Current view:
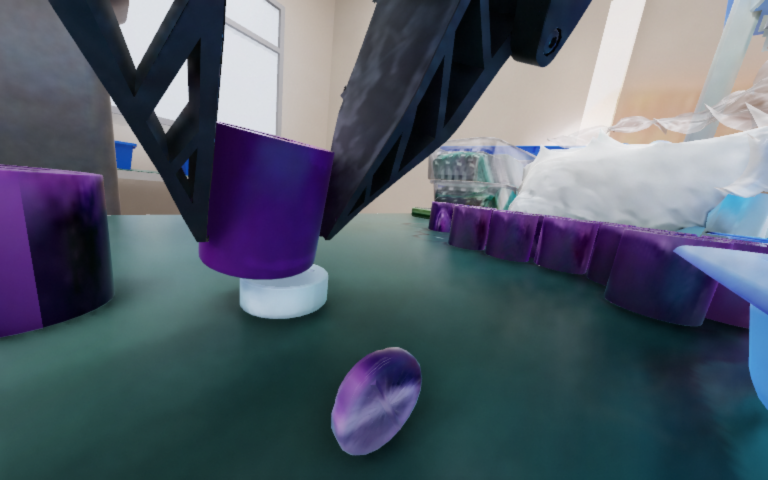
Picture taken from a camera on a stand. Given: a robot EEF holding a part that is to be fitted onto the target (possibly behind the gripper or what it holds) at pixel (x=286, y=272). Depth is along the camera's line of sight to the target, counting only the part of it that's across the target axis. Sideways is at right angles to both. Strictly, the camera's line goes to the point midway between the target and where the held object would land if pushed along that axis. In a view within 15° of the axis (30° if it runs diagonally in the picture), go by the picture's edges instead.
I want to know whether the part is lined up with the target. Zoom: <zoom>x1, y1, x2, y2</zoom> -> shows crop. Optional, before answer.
<zoom>130, 60, 390, 320</zoom>
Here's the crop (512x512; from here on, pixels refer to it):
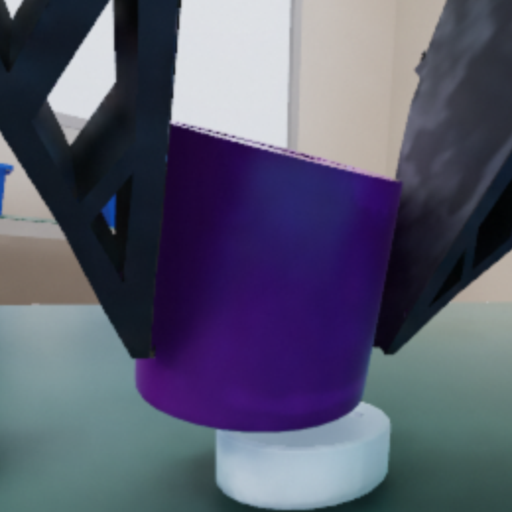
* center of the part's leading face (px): (260, 381)
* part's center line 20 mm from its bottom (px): (276, 235)
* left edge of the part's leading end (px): (137, 372)
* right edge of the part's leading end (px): (362, 388)
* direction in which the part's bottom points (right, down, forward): [-0.25, 0.92, 0.31]
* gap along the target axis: 5.3 mm
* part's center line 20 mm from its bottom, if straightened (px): (263, 231)
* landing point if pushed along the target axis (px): (259, 418)

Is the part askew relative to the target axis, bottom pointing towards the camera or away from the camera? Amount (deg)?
10° away

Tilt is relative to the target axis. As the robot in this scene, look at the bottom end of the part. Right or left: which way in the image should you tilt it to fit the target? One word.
right

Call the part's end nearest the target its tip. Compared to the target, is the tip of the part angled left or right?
Left.
